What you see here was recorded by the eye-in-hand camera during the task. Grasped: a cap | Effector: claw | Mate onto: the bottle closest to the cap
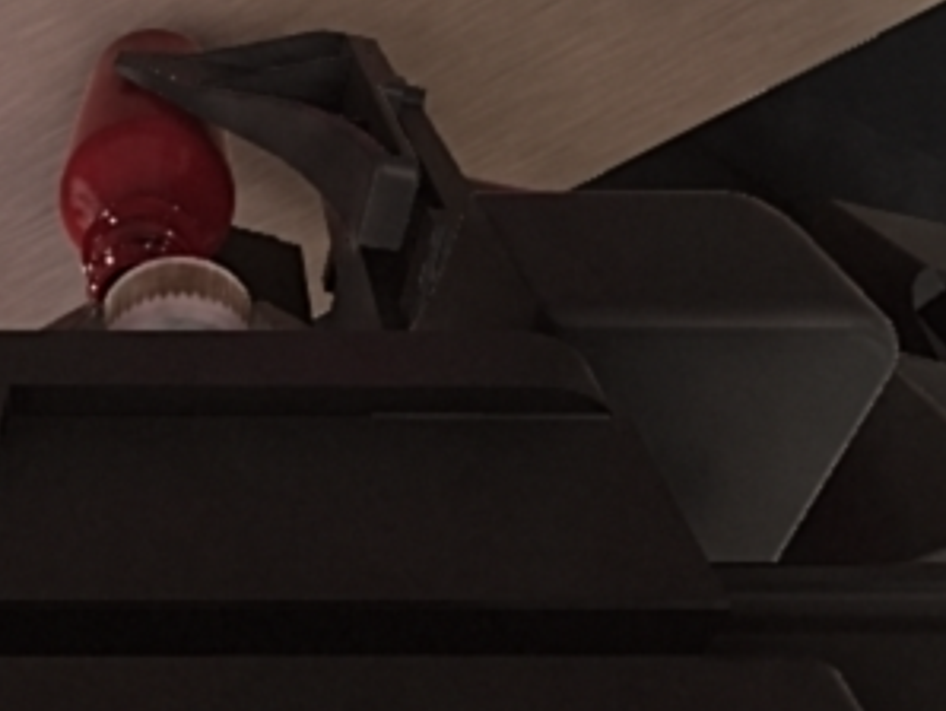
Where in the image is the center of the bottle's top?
[141, 303]
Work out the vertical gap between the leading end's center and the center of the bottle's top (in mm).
28 mm
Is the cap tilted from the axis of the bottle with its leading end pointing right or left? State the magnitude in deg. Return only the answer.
Left, 1°
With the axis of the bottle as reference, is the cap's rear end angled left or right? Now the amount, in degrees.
Right, 1°
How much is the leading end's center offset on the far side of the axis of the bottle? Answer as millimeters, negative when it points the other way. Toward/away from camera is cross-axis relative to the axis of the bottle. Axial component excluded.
-17
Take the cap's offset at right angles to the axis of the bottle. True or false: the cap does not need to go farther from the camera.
False
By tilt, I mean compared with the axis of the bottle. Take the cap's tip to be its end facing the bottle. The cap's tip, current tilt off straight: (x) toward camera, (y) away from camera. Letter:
x
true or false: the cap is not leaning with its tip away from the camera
true
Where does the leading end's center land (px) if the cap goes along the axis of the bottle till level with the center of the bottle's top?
[176, 239]
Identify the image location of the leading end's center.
[177, 318]
